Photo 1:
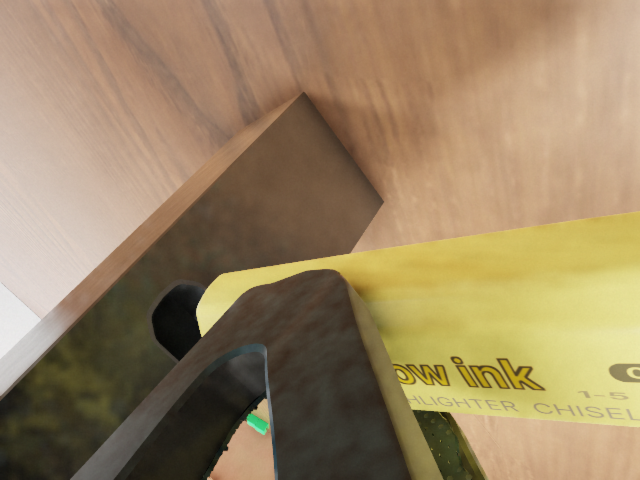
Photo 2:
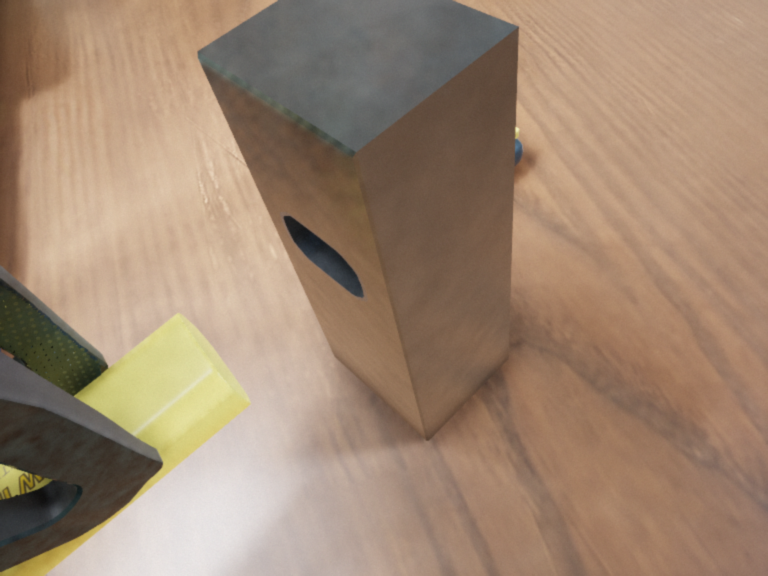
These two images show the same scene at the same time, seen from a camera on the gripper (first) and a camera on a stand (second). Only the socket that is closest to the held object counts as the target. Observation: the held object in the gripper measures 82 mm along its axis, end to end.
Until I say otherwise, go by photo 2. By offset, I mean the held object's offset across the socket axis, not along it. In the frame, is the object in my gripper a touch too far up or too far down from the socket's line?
down

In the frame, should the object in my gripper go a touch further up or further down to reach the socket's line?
up

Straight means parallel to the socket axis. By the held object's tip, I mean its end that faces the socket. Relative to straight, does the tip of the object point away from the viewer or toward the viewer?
toward

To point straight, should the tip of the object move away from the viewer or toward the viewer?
away

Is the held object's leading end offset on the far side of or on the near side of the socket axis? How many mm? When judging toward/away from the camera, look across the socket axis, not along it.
Near side, 7.0 mm

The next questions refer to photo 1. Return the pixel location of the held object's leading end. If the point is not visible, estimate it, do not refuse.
(250, 336)

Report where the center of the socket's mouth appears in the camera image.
(204, 335)

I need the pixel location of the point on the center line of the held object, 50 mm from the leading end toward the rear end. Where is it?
(557, 327)

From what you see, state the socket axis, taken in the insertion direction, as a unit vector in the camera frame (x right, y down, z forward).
[-0.64, 0.14, 0.76]

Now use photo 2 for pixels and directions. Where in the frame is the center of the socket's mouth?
(322, 256)

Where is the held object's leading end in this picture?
(214, 356)

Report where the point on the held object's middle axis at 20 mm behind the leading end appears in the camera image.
(130, 425)

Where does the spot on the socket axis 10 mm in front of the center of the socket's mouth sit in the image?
(288, 284)

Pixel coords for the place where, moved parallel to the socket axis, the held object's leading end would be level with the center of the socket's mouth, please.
(334, 256)

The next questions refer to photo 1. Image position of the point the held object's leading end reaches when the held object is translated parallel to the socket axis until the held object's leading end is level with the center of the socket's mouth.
(174, 335)

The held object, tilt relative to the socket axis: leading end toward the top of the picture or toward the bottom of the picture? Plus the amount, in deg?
Down, 1°
